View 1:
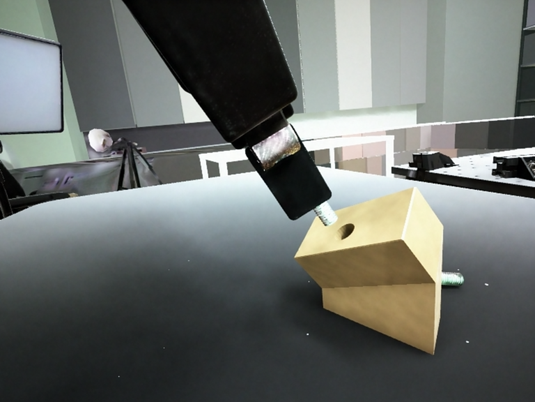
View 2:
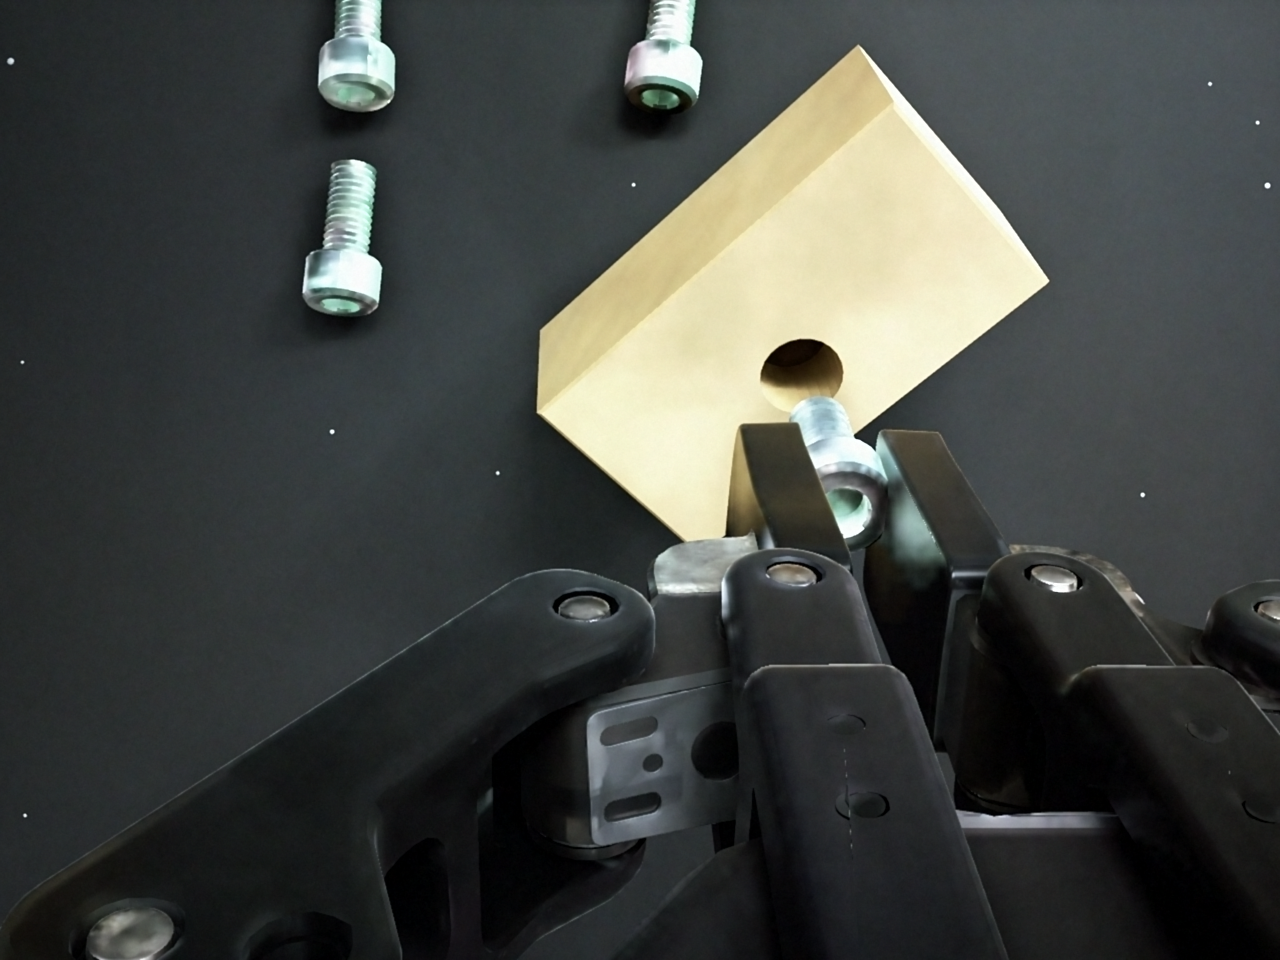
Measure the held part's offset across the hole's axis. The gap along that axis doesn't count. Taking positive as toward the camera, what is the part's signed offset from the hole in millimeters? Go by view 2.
-2 mm
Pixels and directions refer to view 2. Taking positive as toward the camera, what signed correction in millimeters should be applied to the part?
+2 mm
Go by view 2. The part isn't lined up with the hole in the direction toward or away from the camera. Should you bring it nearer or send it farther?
Nearer
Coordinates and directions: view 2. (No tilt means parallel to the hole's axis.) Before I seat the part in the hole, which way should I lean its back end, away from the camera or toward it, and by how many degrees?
Away from the camera, by 5 degrees.
